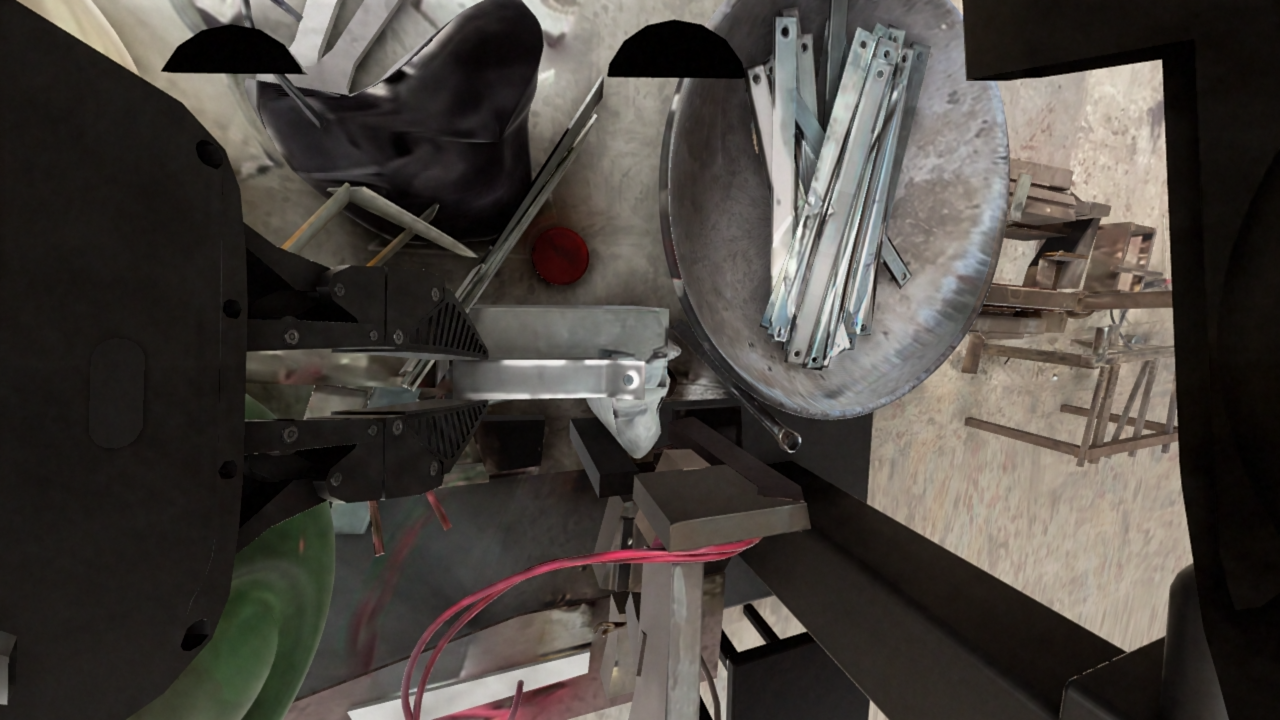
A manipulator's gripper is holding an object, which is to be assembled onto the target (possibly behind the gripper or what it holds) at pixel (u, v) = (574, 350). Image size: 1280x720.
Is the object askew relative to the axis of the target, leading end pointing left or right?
Left

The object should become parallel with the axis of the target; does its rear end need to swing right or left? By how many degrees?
Left, 2.5°
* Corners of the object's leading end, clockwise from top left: x=458, y=356, x=617, y=357, x=617, y=385, x=458, y=389
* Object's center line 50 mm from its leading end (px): x=556, y=378

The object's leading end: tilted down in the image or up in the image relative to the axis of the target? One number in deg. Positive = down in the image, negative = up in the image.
+6.1

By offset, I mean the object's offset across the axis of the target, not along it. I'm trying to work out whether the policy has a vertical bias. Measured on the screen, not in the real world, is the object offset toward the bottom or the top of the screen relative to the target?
Bottom
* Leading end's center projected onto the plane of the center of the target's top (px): x=541, y=369

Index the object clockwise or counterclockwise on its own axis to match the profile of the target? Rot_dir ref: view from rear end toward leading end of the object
Counterclockwise
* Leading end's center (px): x=542, y=372
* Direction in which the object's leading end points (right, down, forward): [-0.35, -0.04, 0.94]
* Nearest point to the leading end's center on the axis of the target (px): x=577, y=353
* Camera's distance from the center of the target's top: 27.3 cm
